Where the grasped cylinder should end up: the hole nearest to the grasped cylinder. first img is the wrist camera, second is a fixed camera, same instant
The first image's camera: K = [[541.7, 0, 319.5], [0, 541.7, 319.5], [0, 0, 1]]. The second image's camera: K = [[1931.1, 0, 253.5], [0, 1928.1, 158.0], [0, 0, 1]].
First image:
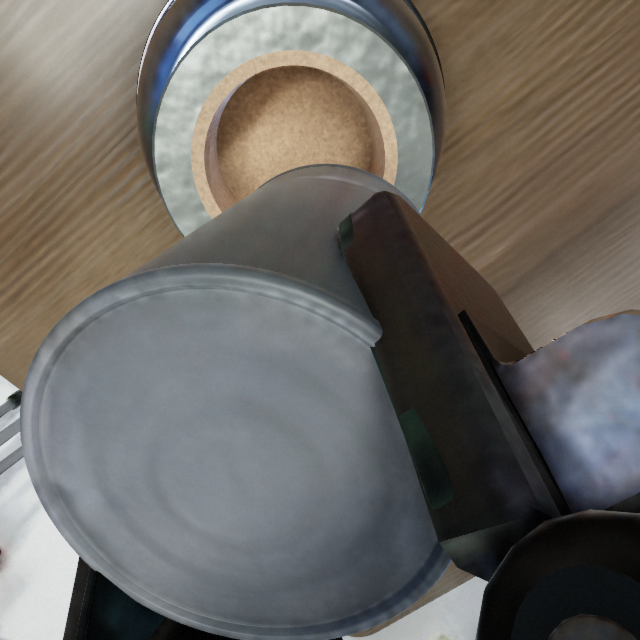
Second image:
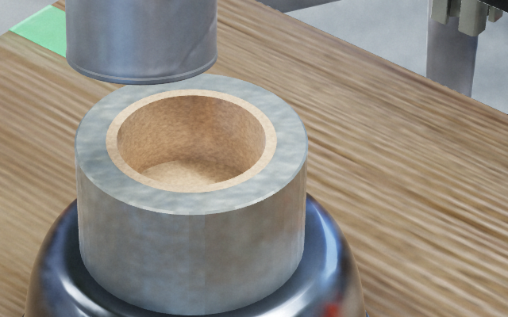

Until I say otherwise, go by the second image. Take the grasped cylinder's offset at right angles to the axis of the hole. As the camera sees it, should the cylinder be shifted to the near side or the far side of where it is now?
the far side
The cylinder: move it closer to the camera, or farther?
Farther
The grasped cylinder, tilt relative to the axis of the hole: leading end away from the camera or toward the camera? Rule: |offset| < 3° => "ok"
Toward
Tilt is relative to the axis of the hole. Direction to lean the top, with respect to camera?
Toward the camera.
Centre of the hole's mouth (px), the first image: x=295, y=164
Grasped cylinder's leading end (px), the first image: x=328, y=273
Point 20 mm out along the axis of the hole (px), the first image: x=296, y=181
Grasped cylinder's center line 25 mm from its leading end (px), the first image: x=305, y=323
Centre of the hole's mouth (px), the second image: x=191, y=139
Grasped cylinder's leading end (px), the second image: x=141, y=56
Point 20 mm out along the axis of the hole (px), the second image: x=191, y=84
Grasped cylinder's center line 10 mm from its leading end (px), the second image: x=141, y=23
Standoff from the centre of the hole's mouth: 35.7 mm
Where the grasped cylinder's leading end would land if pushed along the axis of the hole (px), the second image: x=144, y=156
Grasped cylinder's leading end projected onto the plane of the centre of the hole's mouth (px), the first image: x=319, y=224
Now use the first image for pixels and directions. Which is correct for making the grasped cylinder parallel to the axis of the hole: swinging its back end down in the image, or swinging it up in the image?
Down
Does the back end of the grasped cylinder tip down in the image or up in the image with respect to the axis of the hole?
Up
